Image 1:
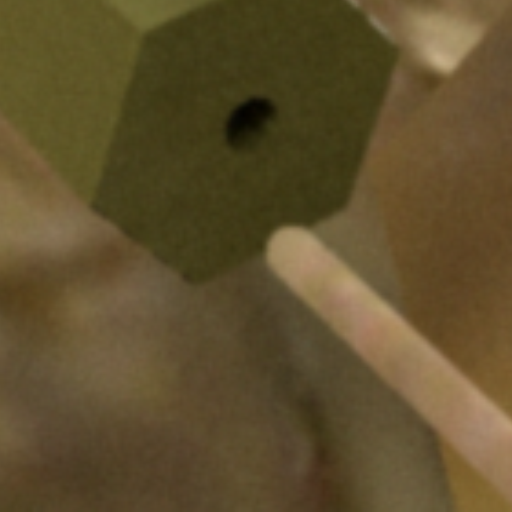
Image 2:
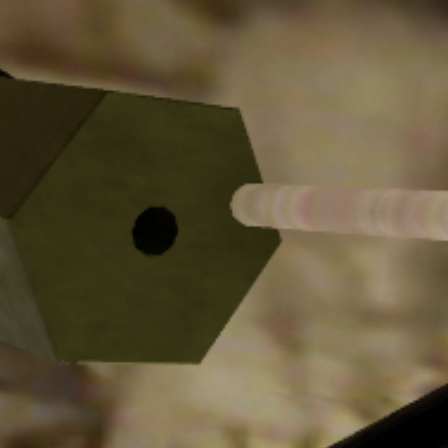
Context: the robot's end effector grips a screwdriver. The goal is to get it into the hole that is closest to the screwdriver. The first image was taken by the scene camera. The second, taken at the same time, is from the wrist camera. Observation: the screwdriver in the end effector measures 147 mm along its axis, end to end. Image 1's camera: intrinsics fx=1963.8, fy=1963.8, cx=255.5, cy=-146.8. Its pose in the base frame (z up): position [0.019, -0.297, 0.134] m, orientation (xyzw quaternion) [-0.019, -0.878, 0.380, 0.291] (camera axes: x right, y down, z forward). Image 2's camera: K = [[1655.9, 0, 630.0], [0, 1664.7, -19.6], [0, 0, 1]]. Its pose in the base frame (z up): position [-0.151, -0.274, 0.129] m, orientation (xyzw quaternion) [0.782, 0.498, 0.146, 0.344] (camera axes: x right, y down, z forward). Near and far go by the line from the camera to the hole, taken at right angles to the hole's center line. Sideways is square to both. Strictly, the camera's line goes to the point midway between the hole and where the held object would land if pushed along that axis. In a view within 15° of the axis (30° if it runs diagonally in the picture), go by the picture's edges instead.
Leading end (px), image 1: [278, 238]
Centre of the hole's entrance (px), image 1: [251, 124]
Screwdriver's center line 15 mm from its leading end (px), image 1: [400, 355]
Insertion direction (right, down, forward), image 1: [-0.52, -0.35, 0.78]
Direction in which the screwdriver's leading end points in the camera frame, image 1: [-0.56, -0.40, 0.73]
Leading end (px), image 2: [241, 203]
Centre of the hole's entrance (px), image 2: [155, 231]
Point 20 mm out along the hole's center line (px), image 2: [267, 258]
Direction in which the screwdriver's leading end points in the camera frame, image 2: [-0.68, 0.07, 0.73]
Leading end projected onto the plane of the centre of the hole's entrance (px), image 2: [195, 194]
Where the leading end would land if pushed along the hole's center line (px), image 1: [219, 183]

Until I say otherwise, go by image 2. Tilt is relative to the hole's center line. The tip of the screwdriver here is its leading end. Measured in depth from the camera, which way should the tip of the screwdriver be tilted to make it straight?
Toward the camera

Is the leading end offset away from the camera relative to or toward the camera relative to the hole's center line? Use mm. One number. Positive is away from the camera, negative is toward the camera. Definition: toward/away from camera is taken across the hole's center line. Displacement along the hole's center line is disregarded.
+3.2

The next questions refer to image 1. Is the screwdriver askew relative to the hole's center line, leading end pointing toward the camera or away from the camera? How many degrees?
5 degrees toward
